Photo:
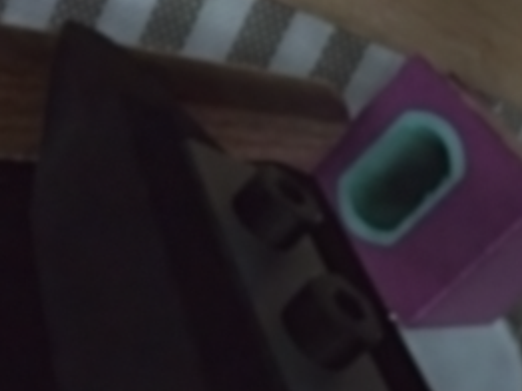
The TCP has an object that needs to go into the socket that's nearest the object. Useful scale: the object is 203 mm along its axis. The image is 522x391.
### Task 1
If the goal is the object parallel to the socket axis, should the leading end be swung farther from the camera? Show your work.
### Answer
If it were straight, the object would be seen about 32° from end-on
It's seen about 29° from end-on
Its rear end leans 32 - 29 = 3° closer to the camera, so its leading end points farther from the camera
=> No

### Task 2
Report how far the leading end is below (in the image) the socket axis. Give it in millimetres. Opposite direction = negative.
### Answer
-1.5

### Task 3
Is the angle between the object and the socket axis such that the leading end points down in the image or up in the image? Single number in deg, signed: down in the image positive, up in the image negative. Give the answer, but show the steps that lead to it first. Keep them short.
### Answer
Leading end at (311, 129)
50 mm back along its center line: (128, 105)
If it were straight, that would be at (129, 47)
The difference has a component of 53.4 px down in the image
At about 7.58 px/mm, that's 53.4 / 7.58 = 7.0 mm
Its rear end leans asin(7.0 / 50) = 8° that way, so its leading end points up in the image
=> -8

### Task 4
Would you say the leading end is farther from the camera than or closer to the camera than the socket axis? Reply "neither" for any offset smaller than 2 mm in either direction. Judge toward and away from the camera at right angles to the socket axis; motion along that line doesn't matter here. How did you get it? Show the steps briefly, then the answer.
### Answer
Leading end at (311, 129), socket at (399, 177)
Gap along the axis ≈ 2.8 mm
Pushed straight in, it lands at (318, 133)
Its miss has a component of 91.2 px farther from the camera
Scale that way ≈ 4.86 px/mm
Offset = 91.2 / 4.86 = 18.8 mm
=> Farther
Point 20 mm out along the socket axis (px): (349, 156)
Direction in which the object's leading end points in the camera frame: [0.52, 0.08, 0.85]
